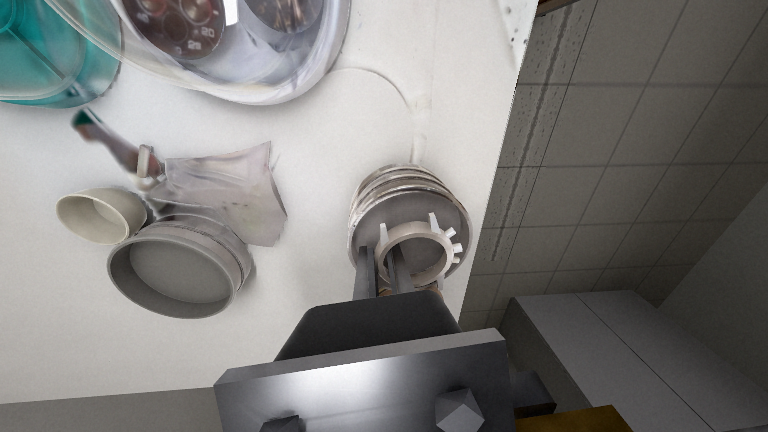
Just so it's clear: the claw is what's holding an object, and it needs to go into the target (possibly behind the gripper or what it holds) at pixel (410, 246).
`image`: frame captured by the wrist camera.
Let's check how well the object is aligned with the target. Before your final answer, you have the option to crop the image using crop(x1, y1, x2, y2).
crop(320, 110, 540, 330)
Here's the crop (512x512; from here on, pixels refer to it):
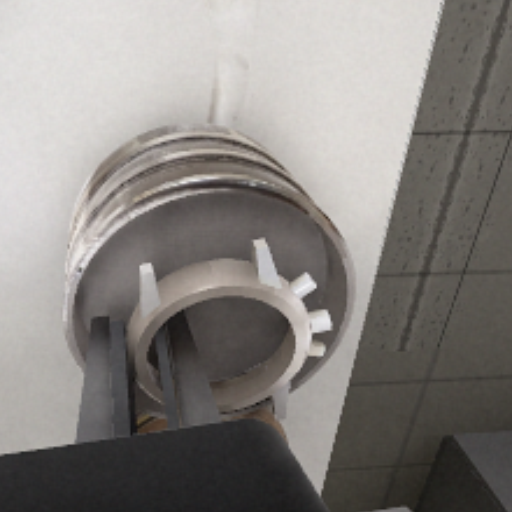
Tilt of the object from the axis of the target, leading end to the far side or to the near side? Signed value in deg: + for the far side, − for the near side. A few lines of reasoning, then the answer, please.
If it were straight, the object would be seen about 39° from end-on
It's seen about 43° from end-on
Its rear end leans 43 - 39 = 4° to the far side, so its leading end points to the near side
So: -4
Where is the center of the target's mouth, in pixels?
[211, 318]
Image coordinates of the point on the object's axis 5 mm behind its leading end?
[218, 342]
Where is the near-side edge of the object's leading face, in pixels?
[194, 260]
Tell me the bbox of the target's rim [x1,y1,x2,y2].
[72, 191, 347, 416]
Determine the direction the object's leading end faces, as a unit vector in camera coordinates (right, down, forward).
[-0.08, -0.55, 0.83]
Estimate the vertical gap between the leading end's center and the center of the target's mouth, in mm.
2.9 mm
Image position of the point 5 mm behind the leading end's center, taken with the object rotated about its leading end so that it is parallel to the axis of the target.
[218, 341]
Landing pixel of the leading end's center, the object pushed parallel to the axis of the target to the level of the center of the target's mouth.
[211, 319]
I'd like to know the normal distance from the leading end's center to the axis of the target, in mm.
0.5 mm
